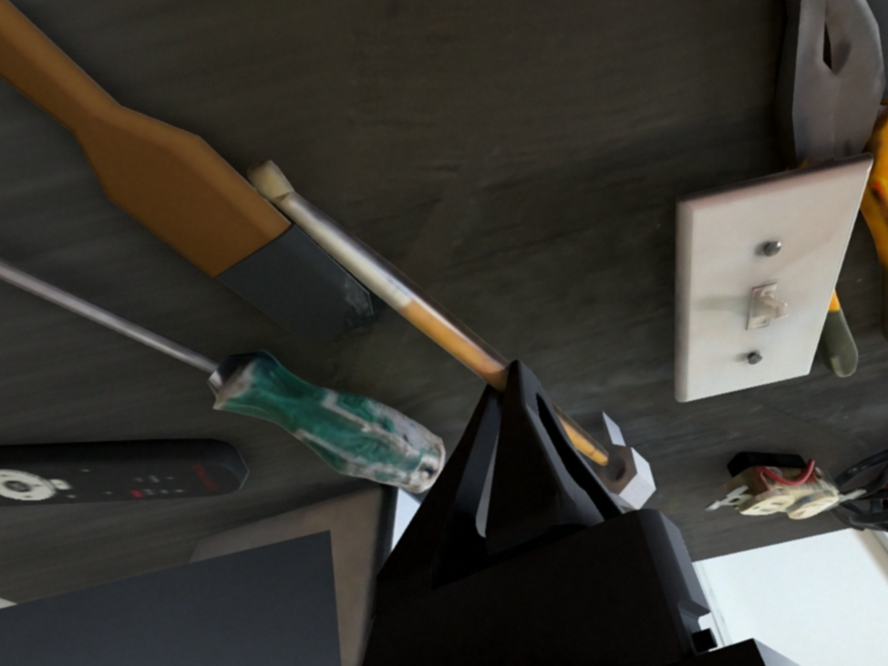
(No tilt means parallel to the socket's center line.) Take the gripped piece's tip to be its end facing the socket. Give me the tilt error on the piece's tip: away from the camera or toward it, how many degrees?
Away from the camera, 7.1°

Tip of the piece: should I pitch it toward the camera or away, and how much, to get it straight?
Toward, 7.1°

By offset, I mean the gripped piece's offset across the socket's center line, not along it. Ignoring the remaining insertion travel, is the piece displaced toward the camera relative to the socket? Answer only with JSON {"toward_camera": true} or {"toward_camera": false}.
{"toward_camera": false}
